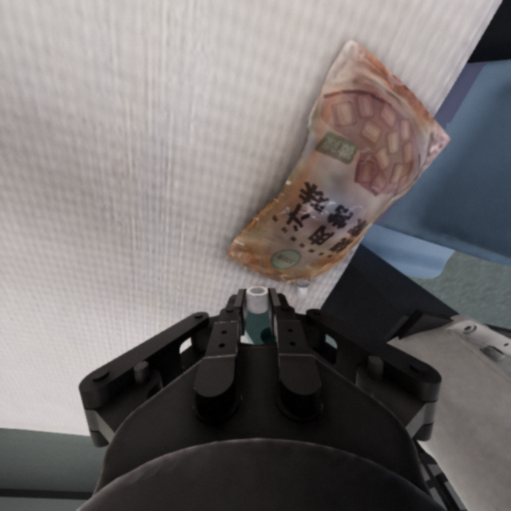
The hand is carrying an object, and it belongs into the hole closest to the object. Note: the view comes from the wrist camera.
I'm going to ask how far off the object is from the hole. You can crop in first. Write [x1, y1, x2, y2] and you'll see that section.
[200, 250, 320, 370]
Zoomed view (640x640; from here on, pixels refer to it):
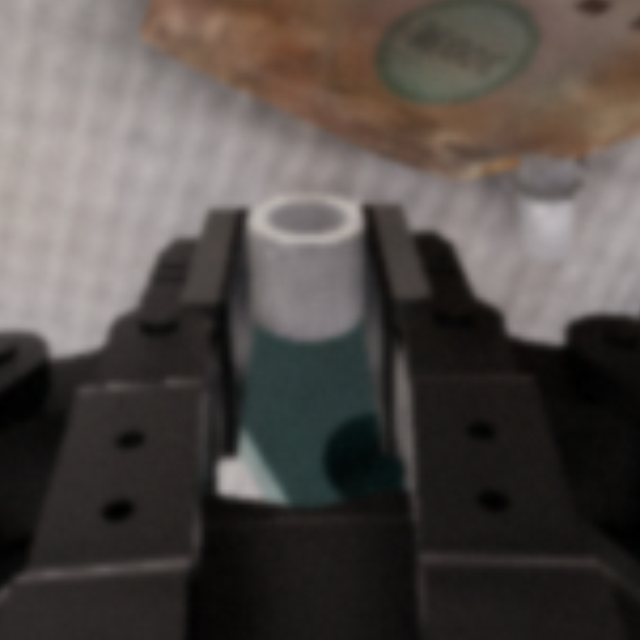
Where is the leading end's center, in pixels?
(307, 312)
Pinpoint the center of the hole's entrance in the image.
(375, 457)
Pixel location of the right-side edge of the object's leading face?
(363, 310)
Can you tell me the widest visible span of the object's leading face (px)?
114 px
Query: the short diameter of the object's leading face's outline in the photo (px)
58 px
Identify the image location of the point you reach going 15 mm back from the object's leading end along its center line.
(306, 226)
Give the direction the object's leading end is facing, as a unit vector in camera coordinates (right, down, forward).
[0.00, 0.98, 0.21]
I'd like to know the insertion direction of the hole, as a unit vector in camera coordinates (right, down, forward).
[0.13, 0.88, 0.45]
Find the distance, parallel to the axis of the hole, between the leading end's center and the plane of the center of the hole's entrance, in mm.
42 mm
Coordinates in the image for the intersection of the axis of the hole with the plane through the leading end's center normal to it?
(353, 289)
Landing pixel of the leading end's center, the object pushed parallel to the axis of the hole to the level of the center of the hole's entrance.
(334, 481)
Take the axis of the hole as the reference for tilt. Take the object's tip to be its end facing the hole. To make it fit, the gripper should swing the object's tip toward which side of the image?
Right
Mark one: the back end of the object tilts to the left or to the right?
right
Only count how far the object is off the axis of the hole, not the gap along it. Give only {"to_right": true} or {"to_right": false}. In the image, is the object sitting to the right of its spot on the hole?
{"to_right": false}
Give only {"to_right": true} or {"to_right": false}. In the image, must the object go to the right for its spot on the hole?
{"to_right": true}
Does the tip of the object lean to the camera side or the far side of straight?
It leans to the camera side, by 14°.
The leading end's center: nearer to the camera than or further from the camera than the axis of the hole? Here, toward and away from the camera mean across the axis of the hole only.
Nearer
